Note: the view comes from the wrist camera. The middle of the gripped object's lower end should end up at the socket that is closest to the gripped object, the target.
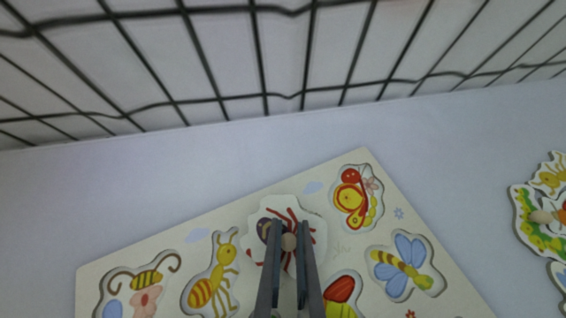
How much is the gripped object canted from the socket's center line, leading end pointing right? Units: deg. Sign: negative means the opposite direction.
-1.7

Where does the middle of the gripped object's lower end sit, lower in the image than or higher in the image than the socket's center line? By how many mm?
7 mm lower

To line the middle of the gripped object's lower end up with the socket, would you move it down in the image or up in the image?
up

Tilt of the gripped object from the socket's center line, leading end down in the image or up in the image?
up

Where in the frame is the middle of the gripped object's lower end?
[284, 235]

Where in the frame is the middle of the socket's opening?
[289, 229]

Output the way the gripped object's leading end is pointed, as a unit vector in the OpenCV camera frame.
[-0.01, 0.09, 1.00]

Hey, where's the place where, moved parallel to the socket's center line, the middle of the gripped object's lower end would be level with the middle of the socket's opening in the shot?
[284, 237]
